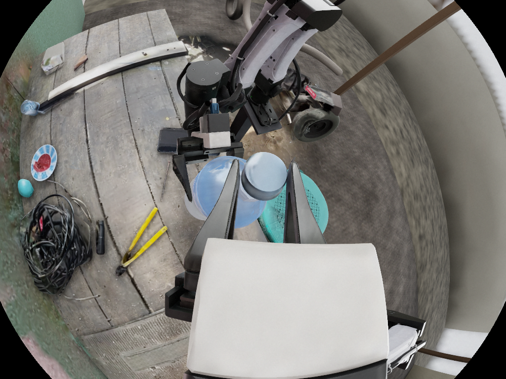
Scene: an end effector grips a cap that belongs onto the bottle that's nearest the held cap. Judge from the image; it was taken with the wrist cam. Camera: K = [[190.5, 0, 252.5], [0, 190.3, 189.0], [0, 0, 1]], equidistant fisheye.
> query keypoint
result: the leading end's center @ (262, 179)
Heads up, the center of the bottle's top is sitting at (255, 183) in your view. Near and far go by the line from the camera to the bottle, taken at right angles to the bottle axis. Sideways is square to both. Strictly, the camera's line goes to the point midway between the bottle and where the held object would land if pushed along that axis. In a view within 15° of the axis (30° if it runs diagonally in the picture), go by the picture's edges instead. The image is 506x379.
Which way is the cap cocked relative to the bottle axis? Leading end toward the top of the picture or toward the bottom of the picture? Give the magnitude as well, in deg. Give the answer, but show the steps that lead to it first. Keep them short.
Leading end at (262, 179)
20 mm back along its center line: (268, 170)
If it were straight, that would be at (274, 173)
The difference has a component of 5.0 px toward the top of the picture
At about 1.47 px/mm, that's 5.0 / 1.47 = 3.4 mm
Its tail end leans asin(3.4 / 20) = 10° that way, so its leading end points toward the bottom of the picture
So: down, 10°

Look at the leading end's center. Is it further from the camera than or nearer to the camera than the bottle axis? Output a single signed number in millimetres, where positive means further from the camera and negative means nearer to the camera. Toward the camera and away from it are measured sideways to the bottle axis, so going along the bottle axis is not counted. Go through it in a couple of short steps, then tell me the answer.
Leading end at (262, 179), bottle at (255, 183)
Gap along the axis ≈ 13.5 mm
Pushed straight on, it lands at (256, 183)
Its miss has a component of 0.4 px further from the camera
Scale that way ≈ 1.08 px/mm
Offset = 0.4 / 1.08 = 0.4 mm
So: 0.4

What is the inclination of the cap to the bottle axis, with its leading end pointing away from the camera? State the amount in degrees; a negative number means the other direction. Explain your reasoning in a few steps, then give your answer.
Leading end at (262, 179)
20 mm back along its center line: (268, 170)
If it were straight, that would be at (274, 173)
The difference has a component of 3.7 px nearer to the camera
At about 1.26 px/mm, that's 3.7 / 1.26 = 2.9 mm
Its tail end leans asin(2.9 / 20) = 8° that way, so its leading end points further from the camera
So: 8

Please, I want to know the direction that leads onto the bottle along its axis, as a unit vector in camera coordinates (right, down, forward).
[-0.35, 0.18, 0.92]

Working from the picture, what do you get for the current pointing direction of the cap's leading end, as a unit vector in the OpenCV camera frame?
[-0.14, 0.26, 0.96]

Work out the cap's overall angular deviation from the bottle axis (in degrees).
13°
